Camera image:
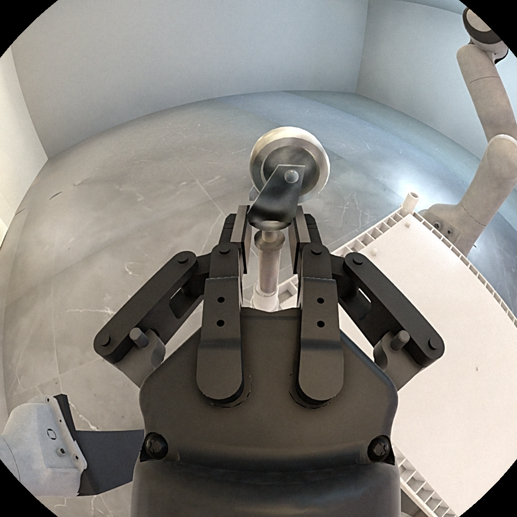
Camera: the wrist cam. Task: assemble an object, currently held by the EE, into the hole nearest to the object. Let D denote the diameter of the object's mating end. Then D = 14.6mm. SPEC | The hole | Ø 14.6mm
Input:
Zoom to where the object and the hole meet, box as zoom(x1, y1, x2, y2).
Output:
zoom(230, 230, 330, 330)
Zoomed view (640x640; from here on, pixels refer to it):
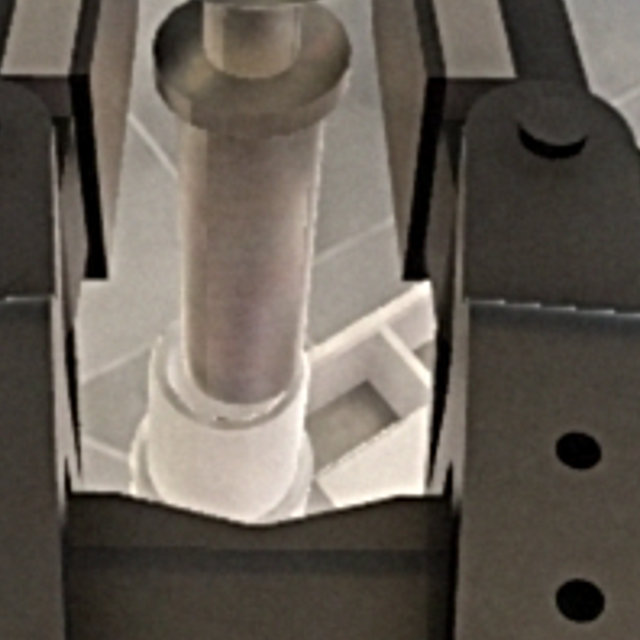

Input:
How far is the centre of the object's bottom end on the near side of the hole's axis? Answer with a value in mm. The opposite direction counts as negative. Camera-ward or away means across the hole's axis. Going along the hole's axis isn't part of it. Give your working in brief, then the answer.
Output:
Bottom at (242, 367), hole at (229, 364)
Gap along the axis ≈ 2.4 mm
Pushed straight in, it lands at (241, 377)
Its miss has a component of 11.2 px to the near side
Scale that way ≈ 6.88 px/mm
Offset = 11.2 / 6.88 = 1.6 mm
=> 1.6

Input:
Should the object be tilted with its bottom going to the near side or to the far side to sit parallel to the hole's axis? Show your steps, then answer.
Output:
If it were straight, the object would be seen about 31° from end-on
It's seen about 35° from end-on
Its upper end leans 35 - 31 = 4° to the far side, so its bottom points to the near side
=> far side

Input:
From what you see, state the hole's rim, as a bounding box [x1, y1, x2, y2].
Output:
[168, 313, 289, 418]

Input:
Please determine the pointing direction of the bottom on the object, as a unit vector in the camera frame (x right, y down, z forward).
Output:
[0.00, 0.67, 0.74]

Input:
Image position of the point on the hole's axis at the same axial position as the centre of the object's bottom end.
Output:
(230, 355)

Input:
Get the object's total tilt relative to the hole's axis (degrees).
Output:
4
